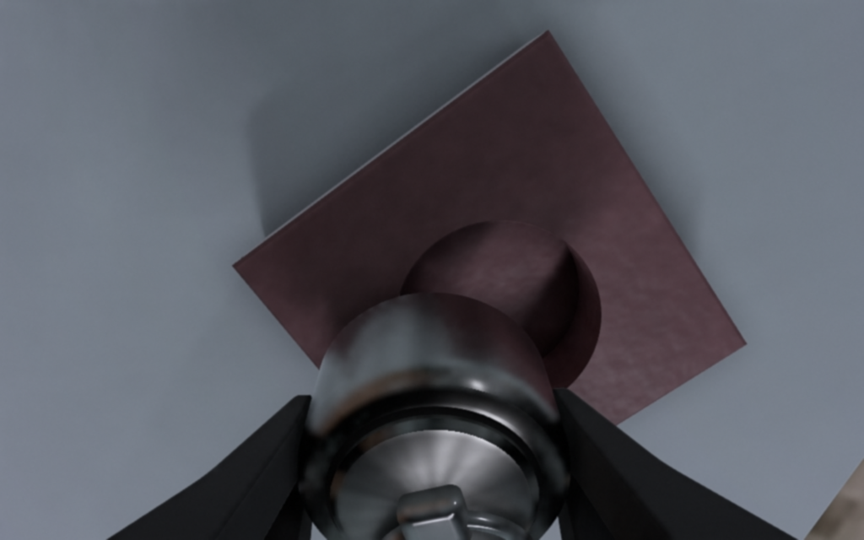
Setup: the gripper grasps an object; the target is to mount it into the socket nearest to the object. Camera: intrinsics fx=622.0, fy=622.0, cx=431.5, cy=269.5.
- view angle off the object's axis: 36°
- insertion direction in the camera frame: [-0.01, -0.26, 0.97]
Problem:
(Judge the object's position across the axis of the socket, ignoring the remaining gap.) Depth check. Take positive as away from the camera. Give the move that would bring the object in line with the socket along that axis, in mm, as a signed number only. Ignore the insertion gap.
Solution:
-5.8
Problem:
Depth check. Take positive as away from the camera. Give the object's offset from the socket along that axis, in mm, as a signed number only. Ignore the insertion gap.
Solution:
+5.8
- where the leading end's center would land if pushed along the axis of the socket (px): [431, 357]
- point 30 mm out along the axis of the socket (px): [517, 380]
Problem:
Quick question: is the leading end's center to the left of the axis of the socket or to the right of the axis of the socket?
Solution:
left
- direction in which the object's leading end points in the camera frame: [-0.01, -0.41, 0.91]
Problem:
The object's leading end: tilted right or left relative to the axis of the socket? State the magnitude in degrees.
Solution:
right, 1°
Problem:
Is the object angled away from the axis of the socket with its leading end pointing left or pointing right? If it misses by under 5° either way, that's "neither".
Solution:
neither
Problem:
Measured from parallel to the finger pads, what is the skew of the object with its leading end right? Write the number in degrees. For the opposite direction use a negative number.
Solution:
0
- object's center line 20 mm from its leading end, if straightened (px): [433, 446]
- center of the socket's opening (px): [498, 321]
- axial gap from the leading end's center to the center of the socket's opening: 17.4 mm
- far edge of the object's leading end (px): [449, 478]
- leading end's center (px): [432, 392]
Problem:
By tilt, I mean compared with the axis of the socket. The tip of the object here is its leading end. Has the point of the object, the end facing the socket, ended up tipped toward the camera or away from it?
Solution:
Toward the camera
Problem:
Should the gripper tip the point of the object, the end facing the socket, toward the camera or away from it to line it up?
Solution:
Away from it
